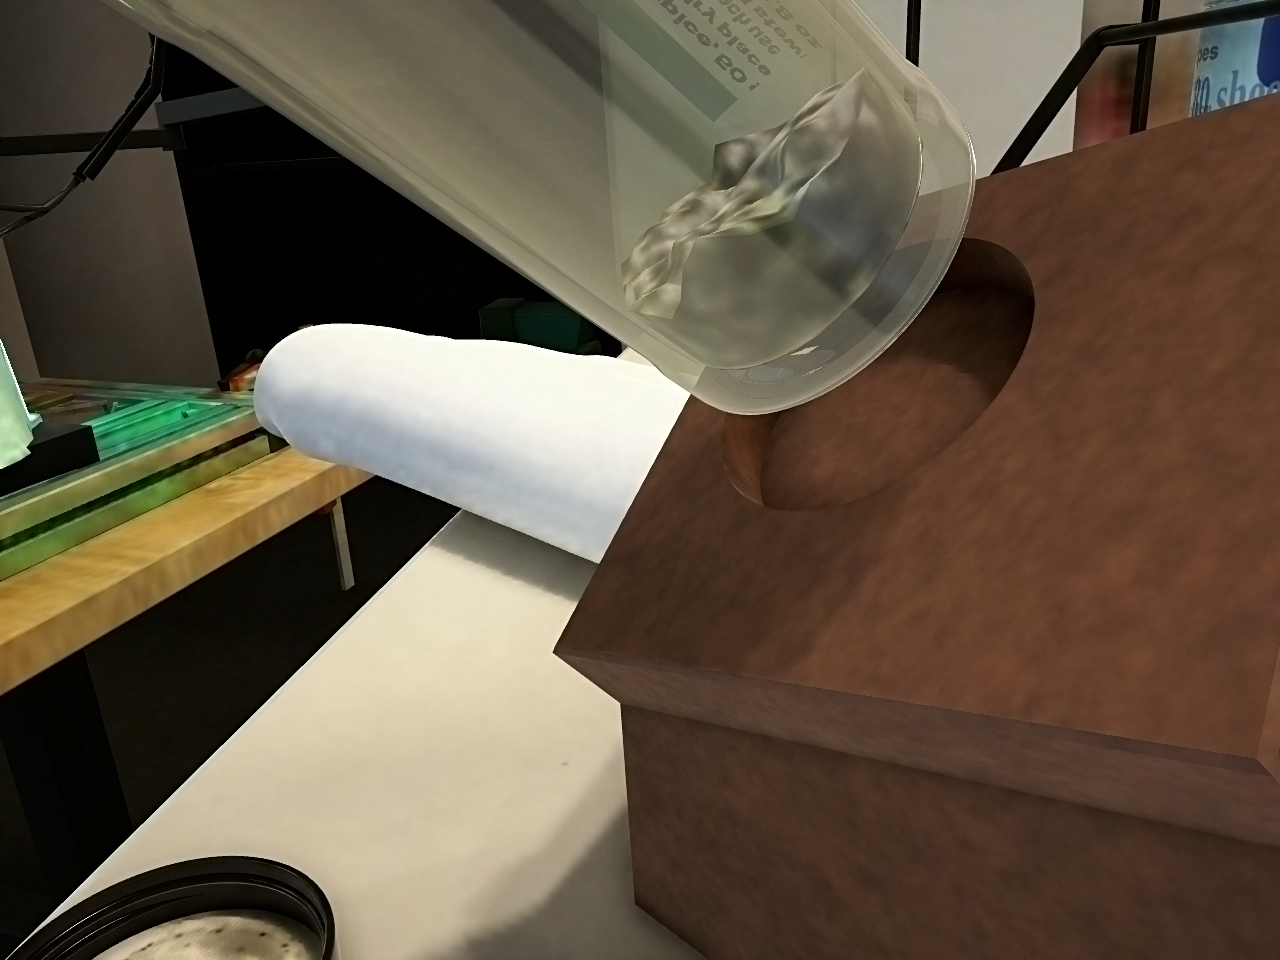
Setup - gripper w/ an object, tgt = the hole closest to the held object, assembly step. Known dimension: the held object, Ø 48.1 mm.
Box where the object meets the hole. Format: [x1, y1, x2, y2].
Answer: [510, 0, 1280, 770]
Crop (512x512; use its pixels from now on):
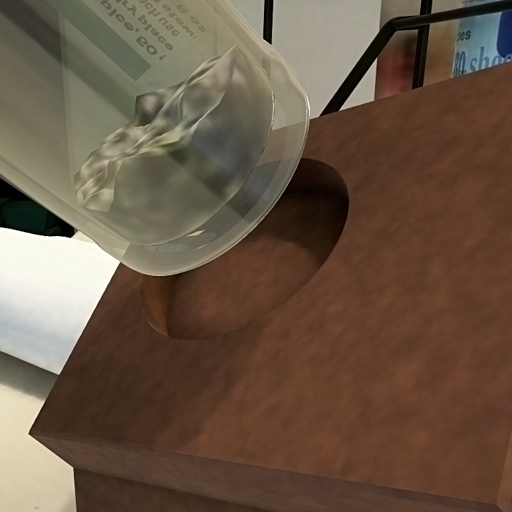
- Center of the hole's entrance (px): (234, 244)
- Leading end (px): (203, 171)
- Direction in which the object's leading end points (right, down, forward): [0.72, 0.41, 0.57]
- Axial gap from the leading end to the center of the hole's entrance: 18 mm
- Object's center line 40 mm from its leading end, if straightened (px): (74, 4)
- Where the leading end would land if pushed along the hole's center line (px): (250, 230)
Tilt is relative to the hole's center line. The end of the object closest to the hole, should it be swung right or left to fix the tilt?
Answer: It should be swung left.
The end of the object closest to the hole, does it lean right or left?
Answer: It leans right.
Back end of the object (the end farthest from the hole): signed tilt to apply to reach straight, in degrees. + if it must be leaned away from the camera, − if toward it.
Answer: 8°
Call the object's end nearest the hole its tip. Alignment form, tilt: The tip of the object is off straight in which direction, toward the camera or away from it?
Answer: The tip is off straight by 8° away from the camera.
